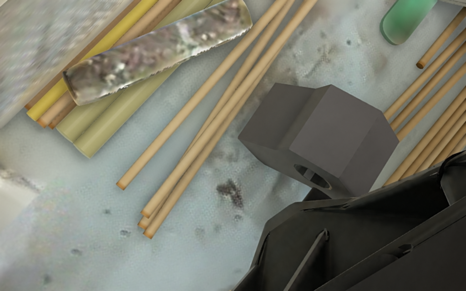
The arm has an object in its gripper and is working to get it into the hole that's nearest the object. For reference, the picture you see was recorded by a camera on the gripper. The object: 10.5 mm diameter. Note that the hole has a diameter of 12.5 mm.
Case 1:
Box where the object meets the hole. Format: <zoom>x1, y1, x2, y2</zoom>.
<zoom>280, 110, 410, 240</zoom>
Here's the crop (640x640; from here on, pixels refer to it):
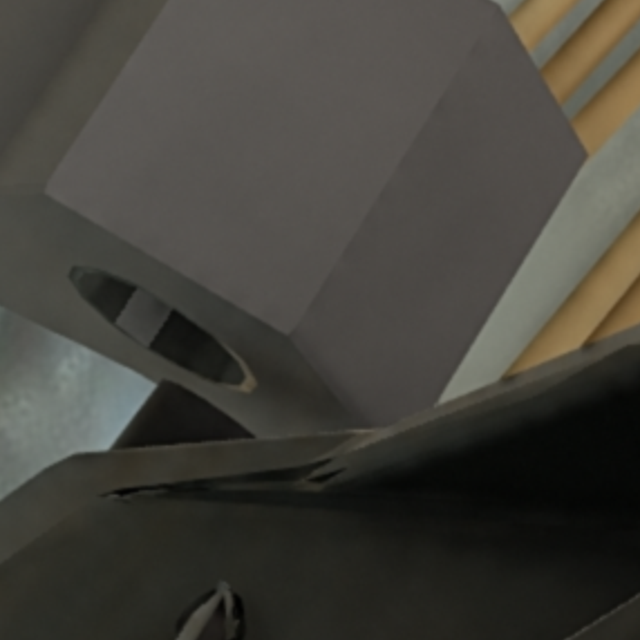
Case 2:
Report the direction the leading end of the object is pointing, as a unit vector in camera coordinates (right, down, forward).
[0.62, -0.78, 0.12]
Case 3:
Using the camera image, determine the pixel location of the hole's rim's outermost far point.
(150, 349)
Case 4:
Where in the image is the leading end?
(229, 431)
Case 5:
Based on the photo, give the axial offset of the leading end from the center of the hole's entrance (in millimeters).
4.1
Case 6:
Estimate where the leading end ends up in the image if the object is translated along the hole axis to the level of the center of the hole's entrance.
(264, 376)
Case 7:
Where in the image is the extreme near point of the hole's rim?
(172, 307)
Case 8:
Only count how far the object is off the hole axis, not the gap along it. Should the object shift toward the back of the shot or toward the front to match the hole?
Toward the back
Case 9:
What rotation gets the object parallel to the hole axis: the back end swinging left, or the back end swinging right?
right
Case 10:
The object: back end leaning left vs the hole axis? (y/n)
yes
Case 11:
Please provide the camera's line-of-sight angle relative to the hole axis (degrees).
76
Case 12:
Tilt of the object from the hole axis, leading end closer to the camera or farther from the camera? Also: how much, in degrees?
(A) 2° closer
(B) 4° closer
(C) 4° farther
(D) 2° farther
B
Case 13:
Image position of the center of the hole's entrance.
(161, 329)
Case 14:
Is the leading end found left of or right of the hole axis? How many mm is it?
6.9 mm right
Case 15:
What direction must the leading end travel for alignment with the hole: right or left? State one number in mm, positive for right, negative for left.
-6.9
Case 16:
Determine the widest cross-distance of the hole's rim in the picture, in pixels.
196
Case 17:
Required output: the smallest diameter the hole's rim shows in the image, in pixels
46
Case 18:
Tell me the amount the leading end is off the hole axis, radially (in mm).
7.9
